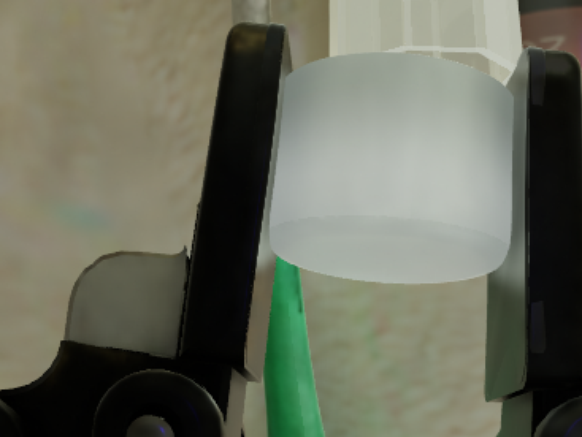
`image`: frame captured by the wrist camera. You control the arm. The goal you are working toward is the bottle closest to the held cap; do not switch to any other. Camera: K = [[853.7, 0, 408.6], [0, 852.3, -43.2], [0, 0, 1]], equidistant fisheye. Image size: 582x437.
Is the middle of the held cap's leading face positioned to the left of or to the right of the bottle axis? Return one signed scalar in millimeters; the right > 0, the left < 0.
-4
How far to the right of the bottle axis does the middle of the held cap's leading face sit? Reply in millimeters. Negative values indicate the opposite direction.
-4
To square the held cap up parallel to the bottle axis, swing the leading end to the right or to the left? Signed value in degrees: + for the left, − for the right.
+5
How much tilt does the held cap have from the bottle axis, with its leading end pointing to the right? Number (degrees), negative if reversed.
+5
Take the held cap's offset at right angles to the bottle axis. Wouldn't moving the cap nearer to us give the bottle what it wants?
Yes
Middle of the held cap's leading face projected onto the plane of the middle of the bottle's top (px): (395, 86)
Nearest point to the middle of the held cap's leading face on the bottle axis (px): (426, 101)
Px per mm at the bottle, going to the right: 8.3
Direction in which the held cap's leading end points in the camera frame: [0.05, -0.83, 0.56]
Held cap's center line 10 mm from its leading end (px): (391, 184)
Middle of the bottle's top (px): (425, 81)
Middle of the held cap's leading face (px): (396, 106)
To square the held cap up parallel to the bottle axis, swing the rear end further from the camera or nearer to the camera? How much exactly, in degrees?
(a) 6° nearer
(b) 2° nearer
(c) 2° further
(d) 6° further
d
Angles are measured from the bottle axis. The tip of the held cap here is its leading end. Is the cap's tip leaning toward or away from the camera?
It's leaning away from the camera.
